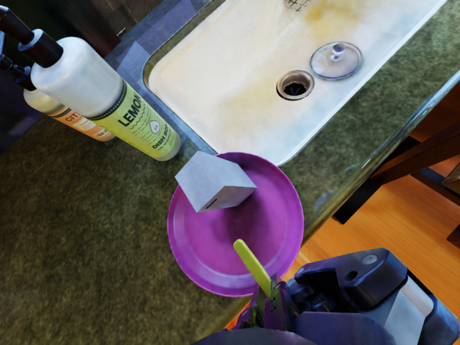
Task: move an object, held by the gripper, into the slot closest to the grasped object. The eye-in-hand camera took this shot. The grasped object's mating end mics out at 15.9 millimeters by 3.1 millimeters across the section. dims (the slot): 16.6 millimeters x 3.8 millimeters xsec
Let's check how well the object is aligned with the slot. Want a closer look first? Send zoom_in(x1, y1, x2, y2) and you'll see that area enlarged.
zoom_in(160, 170, 300, 310)
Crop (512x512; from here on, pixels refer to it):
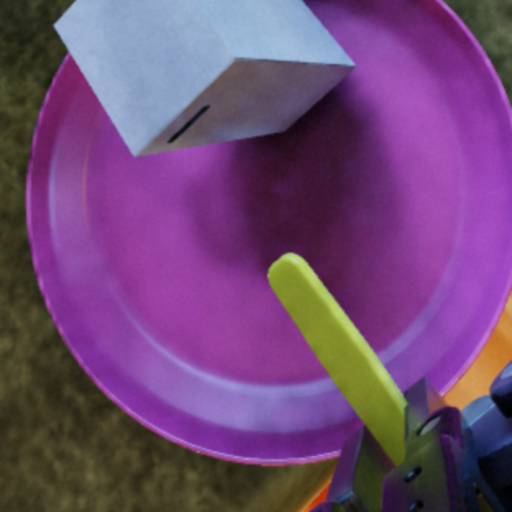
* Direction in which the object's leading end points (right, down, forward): [-0.59, -0.74, 0.31]
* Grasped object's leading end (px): (277, 259)
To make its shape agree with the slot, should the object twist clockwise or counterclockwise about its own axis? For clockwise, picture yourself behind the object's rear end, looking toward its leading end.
Clockwise
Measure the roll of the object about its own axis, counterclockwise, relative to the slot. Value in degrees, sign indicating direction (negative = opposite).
22.6
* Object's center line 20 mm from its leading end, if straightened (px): (327, 334)
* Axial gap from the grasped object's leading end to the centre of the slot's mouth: 42.3 mm
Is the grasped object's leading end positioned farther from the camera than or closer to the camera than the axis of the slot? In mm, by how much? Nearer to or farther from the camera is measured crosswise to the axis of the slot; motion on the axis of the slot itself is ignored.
2.1 mm closer
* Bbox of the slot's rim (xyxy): [164, 105, 211, 144]
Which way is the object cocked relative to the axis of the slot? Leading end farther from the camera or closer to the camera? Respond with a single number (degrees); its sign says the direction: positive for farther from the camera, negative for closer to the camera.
-3.6
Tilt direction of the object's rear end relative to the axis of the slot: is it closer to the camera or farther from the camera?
Farther
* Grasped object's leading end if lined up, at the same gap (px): (278, 259)
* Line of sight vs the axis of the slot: 72.6°
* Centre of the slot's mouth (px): (188, 124)
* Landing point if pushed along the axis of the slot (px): (186, 123)
